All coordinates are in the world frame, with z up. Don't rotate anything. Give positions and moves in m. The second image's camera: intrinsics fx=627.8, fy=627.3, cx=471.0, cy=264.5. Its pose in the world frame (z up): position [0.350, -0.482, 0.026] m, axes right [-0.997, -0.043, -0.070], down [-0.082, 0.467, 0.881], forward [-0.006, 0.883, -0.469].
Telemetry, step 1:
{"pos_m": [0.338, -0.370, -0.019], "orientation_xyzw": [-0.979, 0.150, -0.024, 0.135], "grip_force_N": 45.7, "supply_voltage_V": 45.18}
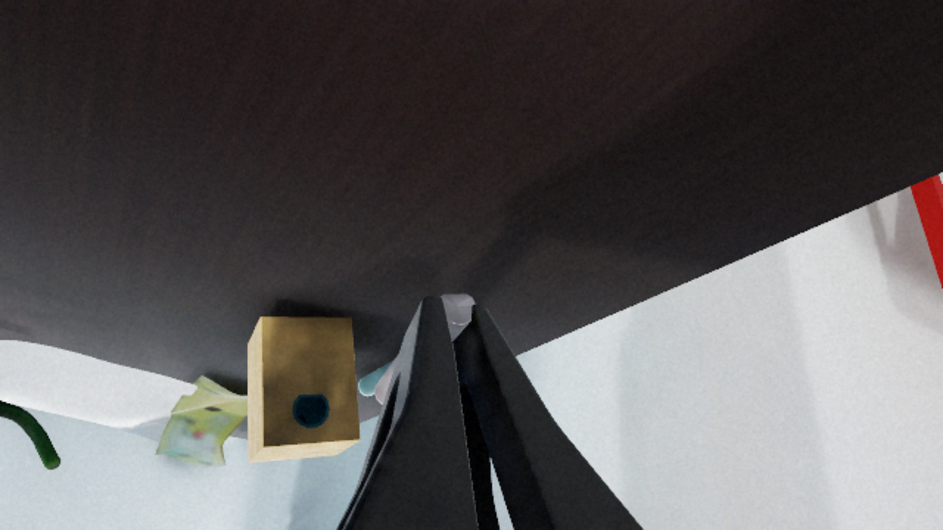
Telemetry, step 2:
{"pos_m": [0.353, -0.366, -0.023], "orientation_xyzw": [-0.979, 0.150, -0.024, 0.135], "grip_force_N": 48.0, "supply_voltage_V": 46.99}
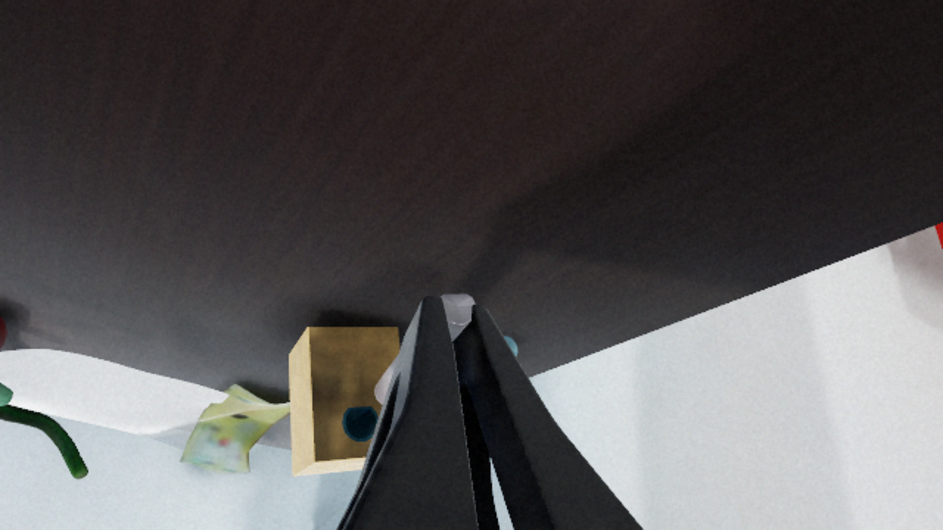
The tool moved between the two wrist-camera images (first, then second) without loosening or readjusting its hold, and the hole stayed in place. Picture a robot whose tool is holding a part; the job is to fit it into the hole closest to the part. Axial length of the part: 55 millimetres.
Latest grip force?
48.0 N
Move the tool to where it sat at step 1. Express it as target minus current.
[-0.015, -0.004, 0.004]
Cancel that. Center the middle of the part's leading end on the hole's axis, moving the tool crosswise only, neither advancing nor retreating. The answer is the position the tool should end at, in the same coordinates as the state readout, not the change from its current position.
[0.355, -0.367, -0.017]
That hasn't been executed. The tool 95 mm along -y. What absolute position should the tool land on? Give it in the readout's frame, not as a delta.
[0.353, -0.461, -0.023]
